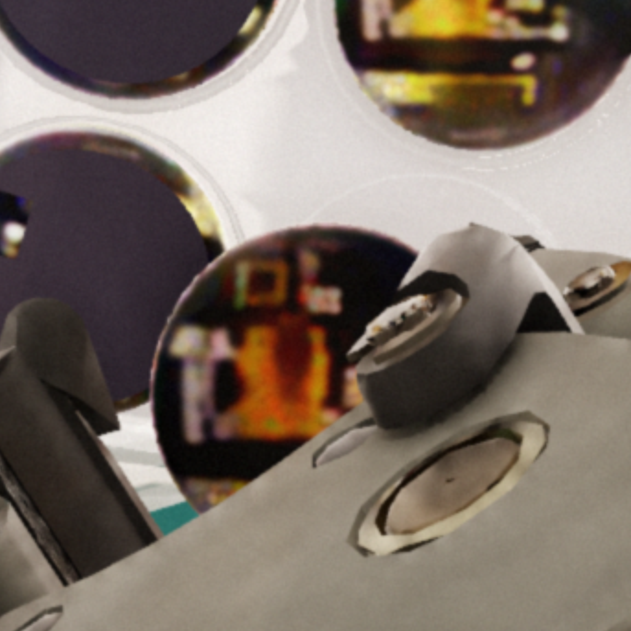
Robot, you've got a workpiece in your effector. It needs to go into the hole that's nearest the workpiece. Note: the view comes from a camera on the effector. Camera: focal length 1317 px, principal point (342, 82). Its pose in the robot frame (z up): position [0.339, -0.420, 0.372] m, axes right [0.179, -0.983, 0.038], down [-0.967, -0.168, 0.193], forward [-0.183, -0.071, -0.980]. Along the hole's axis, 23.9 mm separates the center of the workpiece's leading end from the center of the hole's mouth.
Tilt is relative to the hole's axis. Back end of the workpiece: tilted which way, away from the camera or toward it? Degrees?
Toward the camera, 8.6°
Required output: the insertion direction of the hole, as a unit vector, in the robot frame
[0.00, 0.00, -1.00]
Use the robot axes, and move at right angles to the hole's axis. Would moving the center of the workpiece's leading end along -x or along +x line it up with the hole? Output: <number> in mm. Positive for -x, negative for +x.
-1.3
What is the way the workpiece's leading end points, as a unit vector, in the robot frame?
[-0.14, -0.04, -0.99]
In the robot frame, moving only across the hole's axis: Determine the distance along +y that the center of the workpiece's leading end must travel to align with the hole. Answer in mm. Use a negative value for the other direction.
-15.0
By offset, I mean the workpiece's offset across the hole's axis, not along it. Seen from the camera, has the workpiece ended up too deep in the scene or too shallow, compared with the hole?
Too shallow
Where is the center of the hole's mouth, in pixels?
(418, 331)
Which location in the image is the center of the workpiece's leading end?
(323, 390)
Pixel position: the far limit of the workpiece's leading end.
(349, 556)
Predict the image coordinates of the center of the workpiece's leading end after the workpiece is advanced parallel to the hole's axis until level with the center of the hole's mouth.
(319, 323)
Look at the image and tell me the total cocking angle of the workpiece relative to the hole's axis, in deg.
8.6 degrees
